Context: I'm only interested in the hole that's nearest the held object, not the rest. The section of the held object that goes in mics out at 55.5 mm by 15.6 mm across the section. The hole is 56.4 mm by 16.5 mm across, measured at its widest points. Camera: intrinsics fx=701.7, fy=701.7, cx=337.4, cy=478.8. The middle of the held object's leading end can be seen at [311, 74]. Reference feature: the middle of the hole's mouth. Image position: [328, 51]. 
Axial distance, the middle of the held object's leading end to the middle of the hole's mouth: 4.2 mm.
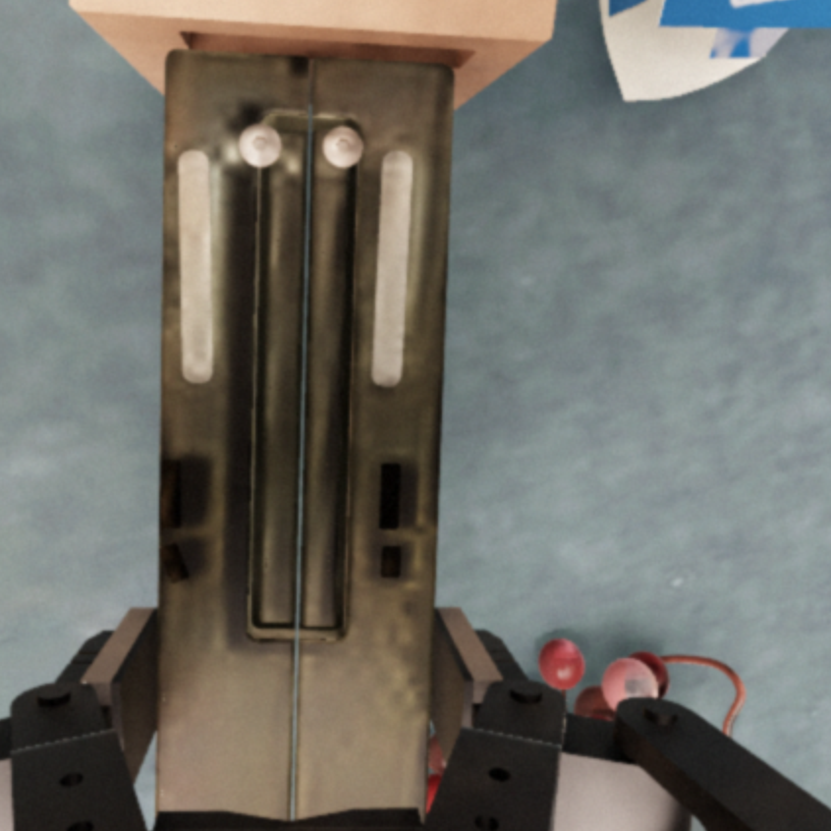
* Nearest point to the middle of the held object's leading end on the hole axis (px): [327, 75]
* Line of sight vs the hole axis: 78.4°
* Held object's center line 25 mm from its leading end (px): [308, 201]
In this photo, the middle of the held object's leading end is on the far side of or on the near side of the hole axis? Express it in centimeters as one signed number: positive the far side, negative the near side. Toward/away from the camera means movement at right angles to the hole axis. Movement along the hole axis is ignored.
0.04
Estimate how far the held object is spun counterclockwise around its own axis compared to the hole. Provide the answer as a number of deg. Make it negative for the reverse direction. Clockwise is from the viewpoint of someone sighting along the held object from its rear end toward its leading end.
0.8
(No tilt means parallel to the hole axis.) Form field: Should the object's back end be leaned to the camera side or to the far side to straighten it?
The back end should be leaned 16.2° to the far side.
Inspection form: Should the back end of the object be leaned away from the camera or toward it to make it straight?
The back end should be leaned 16.2° away from the camera.
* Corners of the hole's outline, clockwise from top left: [177, 31], [478, 50], [459, 68], [190, 51]
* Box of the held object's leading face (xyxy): [163, 45, 456, 100]
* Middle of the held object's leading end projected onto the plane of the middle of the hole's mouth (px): [312, 50]
